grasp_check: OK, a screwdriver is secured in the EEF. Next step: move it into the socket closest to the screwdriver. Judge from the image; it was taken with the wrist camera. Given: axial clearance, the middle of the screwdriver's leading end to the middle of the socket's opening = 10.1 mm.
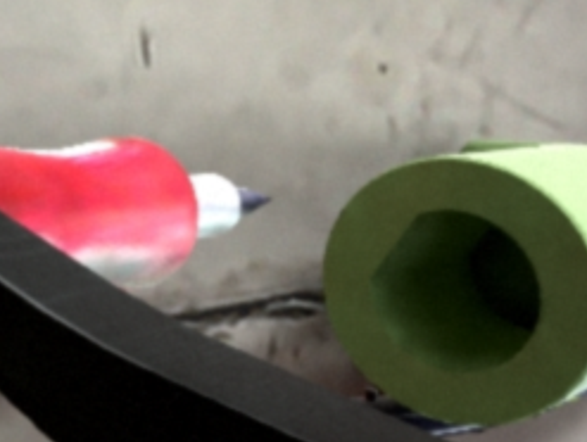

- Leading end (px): [272, 199]
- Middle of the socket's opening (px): [450, 290]
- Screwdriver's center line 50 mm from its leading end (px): [33, 221]
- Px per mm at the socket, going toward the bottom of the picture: 7.9
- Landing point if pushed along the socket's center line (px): [308, 194]
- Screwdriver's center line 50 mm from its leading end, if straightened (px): [34, 230]

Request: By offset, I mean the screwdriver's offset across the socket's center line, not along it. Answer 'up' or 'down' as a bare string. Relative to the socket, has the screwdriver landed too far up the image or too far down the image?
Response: up

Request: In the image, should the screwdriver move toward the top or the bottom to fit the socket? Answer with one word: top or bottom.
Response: bottom

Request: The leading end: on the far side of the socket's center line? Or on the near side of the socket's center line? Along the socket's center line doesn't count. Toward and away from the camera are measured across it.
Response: Far side

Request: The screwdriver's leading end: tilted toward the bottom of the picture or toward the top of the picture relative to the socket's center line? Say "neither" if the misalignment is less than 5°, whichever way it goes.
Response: neither
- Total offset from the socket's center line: 23 mm
